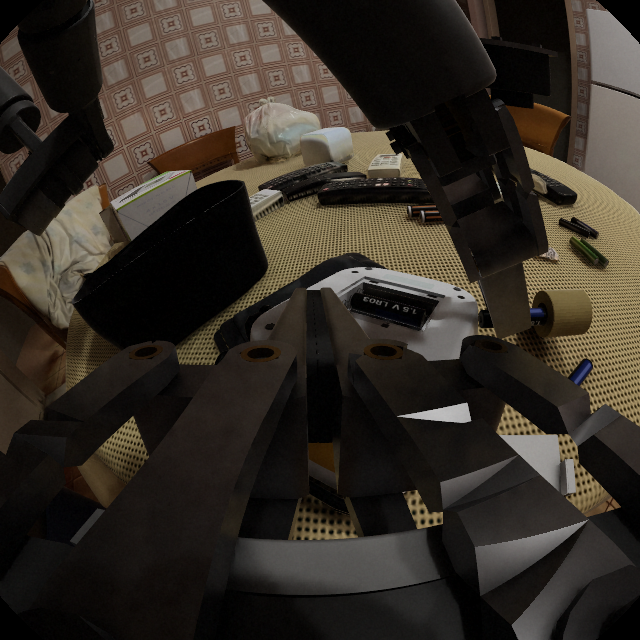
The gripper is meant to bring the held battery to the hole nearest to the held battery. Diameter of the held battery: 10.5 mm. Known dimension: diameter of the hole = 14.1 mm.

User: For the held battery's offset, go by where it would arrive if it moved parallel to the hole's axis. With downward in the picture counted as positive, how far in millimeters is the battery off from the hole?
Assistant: +1.5 mm
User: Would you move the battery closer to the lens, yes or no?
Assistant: No
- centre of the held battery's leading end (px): (542, 316)
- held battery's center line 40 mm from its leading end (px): (485, 319)
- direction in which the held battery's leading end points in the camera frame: [0.98, -0.04, -0.21]
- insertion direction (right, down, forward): [0.98, -0.05, -0.22]
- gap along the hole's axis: 2.1 mm
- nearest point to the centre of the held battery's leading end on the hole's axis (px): (539, 314)
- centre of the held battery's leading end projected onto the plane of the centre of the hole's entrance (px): (545, 316)
